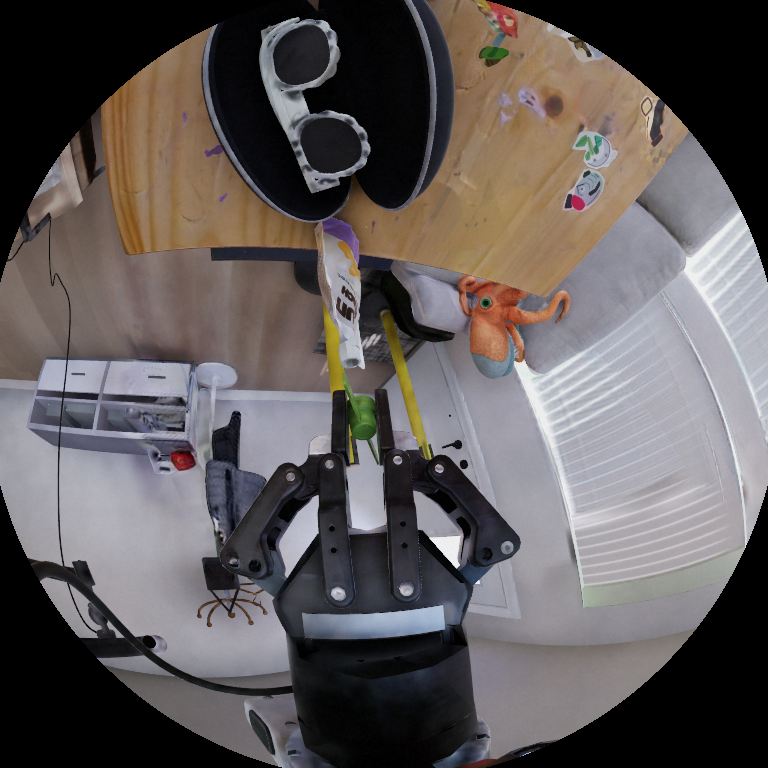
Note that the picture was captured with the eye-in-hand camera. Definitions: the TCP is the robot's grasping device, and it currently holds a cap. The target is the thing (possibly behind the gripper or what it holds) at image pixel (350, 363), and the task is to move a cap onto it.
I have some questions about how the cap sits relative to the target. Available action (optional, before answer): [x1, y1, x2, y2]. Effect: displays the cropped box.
[280, 350, 400, 470]
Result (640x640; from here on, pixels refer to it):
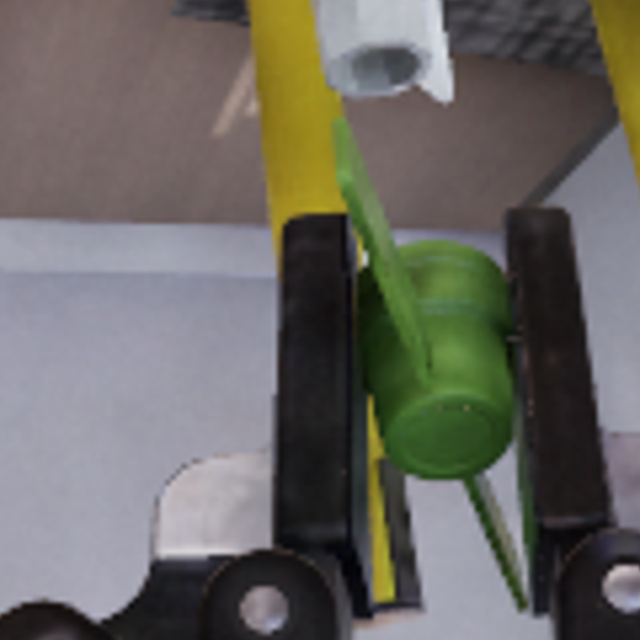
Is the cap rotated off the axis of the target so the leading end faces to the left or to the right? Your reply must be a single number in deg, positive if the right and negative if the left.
1
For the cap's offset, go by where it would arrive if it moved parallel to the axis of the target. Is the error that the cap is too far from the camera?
Yes
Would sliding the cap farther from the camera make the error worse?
Yes
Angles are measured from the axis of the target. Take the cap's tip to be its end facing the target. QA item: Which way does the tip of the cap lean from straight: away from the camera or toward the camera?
The tip leans 25° away from the camera.
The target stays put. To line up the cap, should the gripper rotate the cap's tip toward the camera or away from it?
Rotate the tip 25° toward the camera.
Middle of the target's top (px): (378, 70)
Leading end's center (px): (427, 303)
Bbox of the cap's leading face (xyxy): [342, 237, 511, 364]
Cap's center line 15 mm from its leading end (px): (444, 404)
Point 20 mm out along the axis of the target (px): (407, 230)
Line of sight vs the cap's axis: 43 degrees
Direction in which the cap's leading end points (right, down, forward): [-0.18, -0.61, 0.77]
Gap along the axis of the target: 27 mm
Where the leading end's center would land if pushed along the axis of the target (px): (387, 90)
